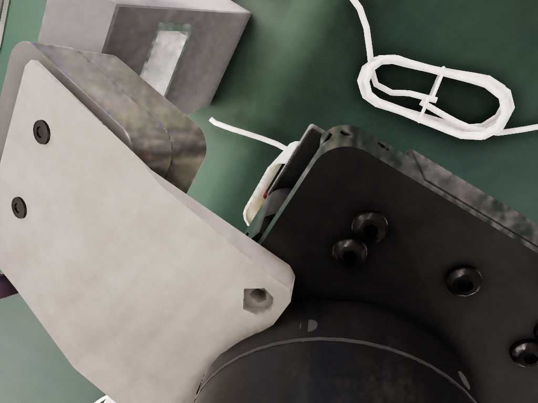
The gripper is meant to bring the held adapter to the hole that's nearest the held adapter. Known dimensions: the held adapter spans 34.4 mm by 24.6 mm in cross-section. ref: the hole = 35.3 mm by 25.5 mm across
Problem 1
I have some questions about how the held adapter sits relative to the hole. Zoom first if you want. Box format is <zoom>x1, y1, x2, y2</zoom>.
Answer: <zoom>20, 0, 320, 300</zoom>
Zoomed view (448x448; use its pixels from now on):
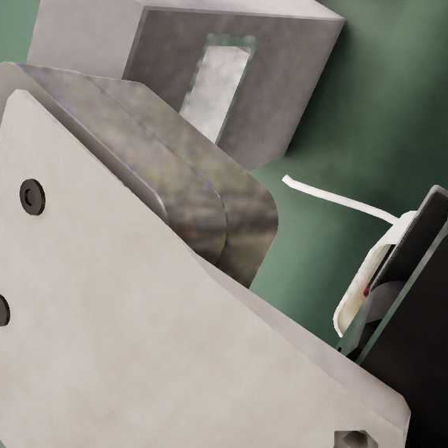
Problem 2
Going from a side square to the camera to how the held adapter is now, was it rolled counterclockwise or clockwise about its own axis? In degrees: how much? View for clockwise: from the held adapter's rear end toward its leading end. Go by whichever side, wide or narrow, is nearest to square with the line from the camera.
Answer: Counterclockwise, 30.9 deg
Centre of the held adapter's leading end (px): [366, 262]
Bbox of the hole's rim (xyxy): [162, 44, 254, 172]
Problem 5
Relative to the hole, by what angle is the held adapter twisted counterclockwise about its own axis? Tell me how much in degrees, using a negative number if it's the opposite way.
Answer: +6.5
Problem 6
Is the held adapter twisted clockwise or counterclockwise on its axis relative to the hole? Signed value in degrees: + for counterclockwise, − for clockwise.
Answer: +6.5
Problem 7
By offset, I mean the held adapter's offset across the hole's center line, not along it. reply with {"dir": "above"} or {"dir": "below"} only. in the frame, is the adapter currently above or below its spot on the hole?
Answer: {"dir": "below"}
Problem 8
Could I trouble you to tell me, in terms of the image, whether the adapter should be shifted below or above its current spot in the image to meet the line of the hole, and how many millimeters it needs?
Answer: Above, 13.1 mm
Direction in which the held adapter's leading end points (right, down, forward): [-0.85, -0.53, 0.02]
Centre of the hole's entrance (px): [208, 107]
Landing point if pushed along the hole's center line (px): [183, 149]
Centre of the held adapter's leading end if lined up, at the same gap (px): [393, 220]
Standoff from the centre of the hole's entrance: 57.8 mm
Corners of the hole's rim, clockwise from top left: [208, 45], [254, 44], [209, 155], [162, 172]
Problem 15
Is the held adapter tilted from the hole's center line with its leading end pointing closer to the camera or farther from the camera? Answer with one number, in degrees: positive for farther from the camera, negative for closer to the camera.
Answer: -0.7
